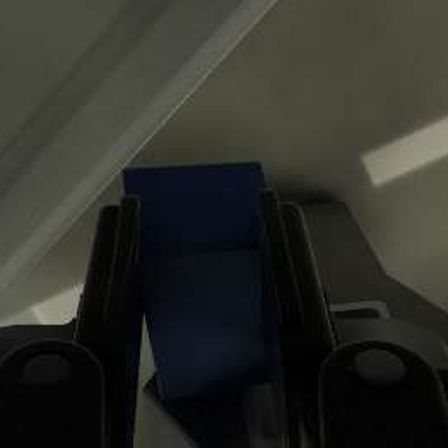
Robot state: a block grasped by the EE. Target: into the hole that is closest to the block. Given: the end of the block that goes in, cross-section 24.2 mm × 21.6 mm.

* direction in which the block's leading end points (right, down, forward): [0.10, 0.92, 0.38]
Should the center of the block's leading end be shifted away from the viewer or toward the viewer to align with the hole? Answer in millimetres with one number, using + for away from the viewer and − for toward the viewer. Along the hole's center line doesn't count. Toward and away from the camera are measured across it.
-3.8
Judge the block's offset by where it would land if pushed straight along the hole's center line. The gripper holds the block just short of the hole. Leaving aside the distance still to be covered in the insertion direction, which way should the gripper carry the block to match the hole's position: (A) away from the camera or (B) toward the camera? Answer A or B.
B
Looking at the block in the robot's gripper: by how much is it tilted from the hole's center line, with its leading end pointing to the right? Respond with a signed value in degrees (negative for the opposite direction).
-1
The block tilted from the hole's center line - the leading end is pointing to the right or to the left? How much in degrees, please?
1° left
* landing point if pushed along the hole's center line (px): (213, 356)
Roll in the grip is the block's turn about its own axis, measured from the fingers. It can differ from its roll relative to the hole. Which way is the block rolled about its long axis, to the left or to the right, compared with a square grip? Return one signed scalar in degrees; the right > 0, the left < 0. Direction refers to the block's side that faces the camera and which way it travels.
+9
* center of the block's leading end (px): (212, 345)
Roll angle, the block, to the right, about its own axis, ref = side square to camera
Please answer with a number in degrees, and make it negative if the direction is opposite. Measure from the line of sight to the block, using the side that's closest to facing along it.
+6
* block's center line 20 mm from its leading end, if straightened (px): (200, 246)
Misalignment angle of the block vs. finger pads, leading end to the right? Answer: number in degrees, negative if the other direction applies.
+3
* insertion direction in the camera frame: [0.12, 0.91, 0.39]
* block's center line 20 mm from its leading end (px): (203, 246)
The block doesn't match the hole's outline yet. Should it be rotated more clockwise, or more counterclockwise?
It should be rotated more clockwise.
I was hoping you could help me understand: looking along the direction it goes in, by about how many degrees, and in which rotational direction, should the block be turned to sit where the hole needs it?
5° clockwise
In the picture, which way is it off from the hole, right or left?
left
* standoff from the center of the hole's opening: 2.5 mm
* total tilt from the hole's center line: 1°
